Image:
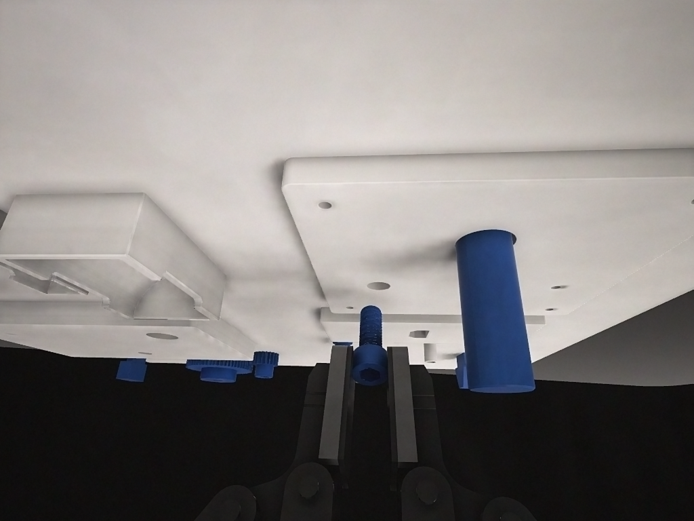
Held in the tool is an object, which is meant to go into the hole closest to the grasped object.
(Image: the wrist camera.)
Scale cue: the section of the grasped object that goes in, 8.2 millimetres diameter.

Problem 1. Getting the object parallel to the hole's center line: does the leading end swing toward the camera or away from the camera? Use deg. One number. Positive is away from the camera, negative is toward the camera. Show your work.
If it were straight, the object would be seen about 74° from end-on
It's seen about 47° from end-on
Its back end leans 74 - 47 = 27° toward the camera, so its leading end points away from the camera
Answer: -27

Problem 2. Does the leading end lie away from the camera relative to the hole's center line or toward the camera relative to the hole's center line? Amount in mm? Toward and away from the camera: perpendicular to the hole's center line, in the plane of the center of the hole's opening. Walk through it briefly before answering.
Leading end at (371, 312), hole at (378, 286)
Gap along the axis ≈ 10.4 mm
Pushed straight in, it lands at (371, 287)
Its miss has a component of 1.4 px away from the camera
Scale that way ≈ 0.86 px/mm
Offset = 1.4 / 0.86 = 1.6 mm
Answer: 1.6 mm away
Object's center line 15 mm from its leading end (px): (370, 343)
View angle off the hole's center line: 70°
